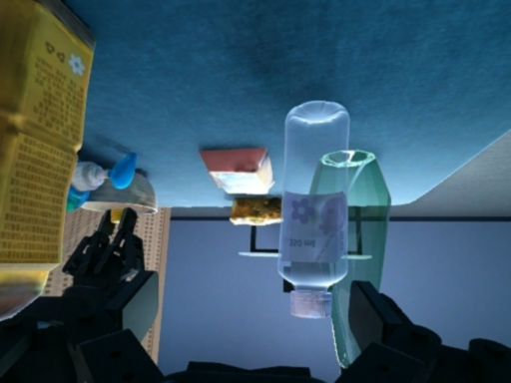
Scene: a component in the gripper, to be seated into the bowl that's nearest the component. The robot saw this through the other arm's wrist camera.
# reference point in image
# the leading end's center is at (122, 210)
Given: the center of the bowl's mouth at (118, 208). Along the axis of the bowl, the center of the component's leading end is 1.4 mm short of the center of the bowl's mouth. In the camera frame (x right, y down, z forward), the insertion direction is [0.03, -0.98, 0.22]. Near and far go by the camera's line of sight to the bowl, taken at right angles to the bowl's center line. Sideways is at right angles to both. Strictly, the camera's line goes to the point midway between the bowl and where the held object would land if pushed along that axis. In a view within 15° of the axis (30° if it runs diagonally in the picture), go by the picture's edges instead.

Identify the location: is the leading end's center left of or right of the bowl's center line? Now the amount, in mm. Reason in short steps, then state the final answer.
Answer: Leading end at (122, 210), bowl at (118, 208)
Gap along the axis ≈ 1.4 mm
Pushed straight in, it lands at (122, 209)
Its miss has a component of 4.1 px right
Scale that way ≈ 0.69 px/mm
Offset = 4.1 / 0.69 = 5.9 mm
Answer: 5.9 mm right
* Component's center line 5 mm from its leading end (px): (122, 213)
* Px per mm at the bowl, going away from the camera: 0.1
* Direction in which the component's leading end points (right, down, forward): [-0.04, -0.97, 0.24]
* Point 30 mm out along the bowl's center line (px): (115, 228)
